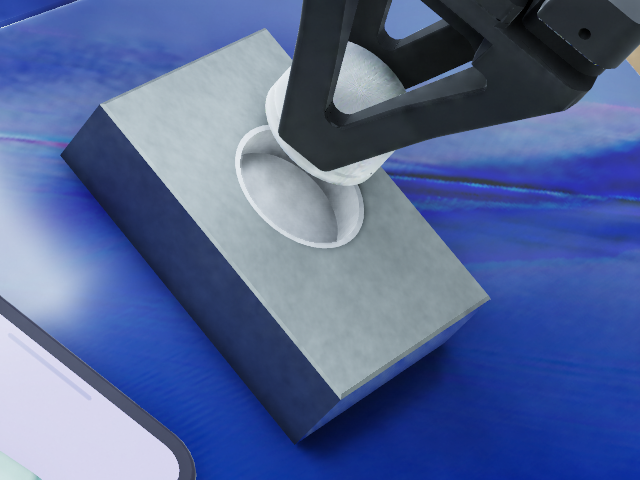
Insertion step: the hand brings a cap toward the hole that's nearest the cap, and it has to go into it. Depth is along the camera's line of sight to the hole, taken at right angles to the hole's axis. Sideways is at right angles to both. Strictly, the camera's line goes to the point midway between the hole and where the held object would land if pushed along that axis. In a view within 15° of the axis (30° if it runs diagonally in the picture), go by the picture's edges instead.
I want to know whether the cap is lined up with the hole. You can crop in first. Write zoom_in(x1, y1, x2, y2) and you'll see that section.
zoom_in(160, 0, 460, 300)
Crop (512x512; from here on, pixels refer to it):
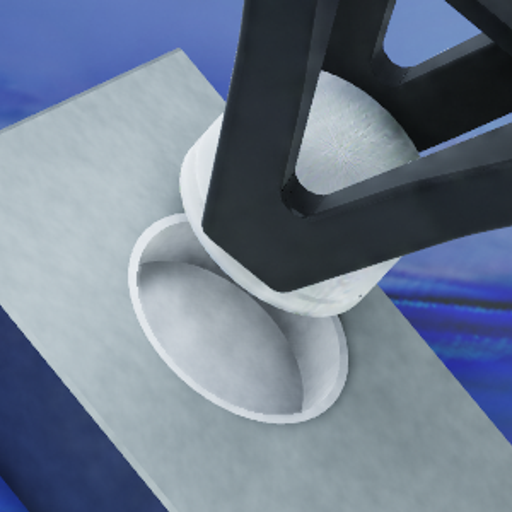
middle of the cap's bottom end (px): [276, 222]
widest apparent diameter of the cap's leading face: 227 px
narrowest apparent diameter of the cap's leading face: 139 px
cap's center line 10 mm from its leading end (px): [316, 179]
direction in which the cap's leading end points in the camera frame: [-0.54, 0.55, 0.64]
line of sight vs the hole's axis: 49 deg
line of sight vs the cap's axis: 52 deg
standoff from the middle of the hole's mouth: 4.9 mm
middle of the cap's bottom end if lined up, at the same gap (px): [258, 295]
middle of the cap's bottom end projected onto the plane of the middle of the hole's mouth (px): [258, 243]
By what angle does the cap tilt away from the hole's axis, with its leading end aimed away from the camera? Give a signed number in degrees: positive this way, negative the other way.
-1
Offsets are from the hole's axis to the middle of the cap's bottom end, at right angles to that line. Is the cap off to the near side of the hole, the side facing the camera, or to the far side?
far
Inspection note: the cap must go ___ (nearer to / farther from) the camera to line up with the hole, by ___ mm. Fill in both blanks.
Nearer to, 14.0 mm
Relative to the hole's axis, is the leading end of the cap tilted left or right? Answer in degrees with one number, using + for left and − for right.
1
